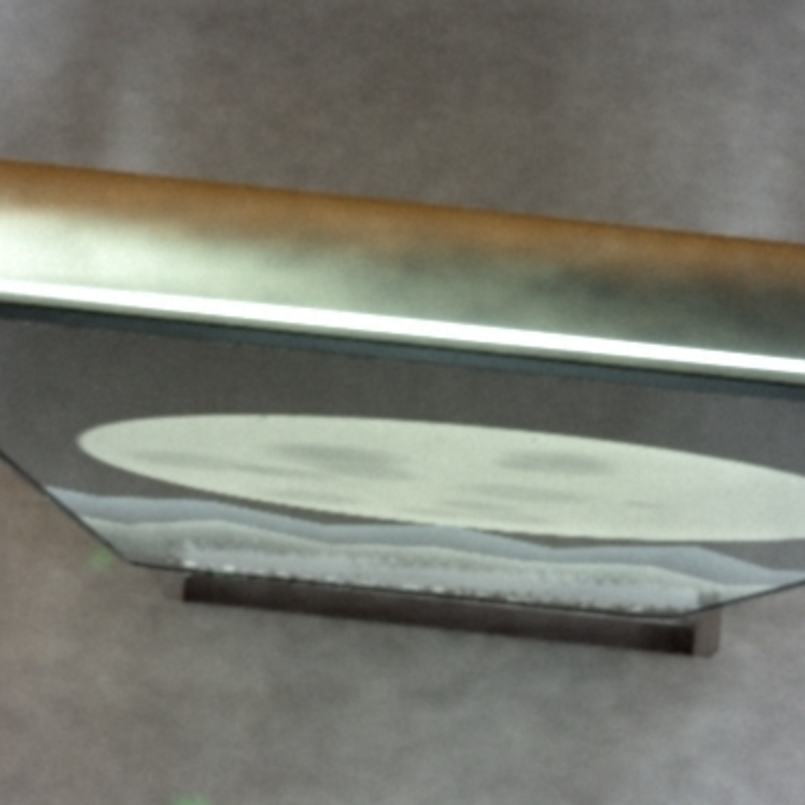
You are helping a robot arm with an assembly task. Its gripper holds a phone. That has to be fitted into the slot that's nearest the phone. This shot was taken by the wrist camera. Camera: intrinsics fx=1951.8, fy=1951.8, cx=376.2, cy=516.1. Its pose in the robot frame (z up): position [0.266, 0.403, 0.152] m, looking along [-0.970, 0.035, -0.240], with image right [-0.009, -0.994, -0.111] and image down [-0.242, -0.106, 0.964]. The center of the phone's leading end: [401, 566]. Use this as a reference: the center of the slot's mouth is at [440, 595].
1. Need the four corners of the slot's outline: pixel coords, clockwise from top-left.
[166, 533], [723, 592], [718, 659], [157, 598]
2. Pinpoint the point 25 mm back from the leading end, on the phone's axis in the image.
[412, 550]
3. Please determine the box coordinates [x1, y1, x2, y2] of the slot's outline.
[157, 533, 723, 659]
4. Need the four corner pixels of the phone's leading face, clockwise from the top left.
[153, 512], [653, 563], [648, 619], [147, 568]
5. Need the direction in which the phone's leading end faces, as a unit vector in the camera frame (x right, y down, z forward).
[-0.04, 0.10, 0.99]
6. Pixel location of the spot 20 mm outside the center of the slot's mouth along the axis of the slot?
[443, 562]
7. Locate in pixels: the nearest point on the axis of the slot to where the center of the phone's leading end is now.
[440, 589]
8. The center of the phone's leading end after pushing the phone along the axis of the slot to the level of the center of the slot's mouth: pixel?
[401, 572]
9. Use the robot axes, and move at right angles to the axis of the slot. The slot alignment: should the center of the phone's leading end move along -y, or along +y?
-y
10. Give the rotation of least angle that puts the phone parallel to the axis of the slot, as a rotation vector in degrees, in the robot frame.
[0, 8, 3]
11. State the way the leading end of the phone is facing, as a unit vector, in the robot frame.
[-0.99, 0.06, -0.14]
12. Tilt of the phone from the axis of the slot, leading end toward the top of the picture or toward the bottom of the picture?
up
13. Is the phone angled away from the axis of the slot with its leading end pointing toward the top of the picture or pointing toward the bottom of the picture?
up
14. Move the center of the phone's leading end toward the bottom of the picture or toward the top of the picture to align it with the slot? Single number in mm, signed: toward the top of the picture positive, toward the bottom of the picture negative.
-3.1
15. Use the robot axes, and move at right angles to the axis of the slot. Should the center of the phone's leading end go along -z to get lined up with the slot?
no
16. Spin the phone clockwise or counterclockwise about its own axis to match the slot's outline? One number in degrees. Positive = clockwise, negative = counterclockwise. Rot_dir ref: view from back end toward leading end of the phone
0.8
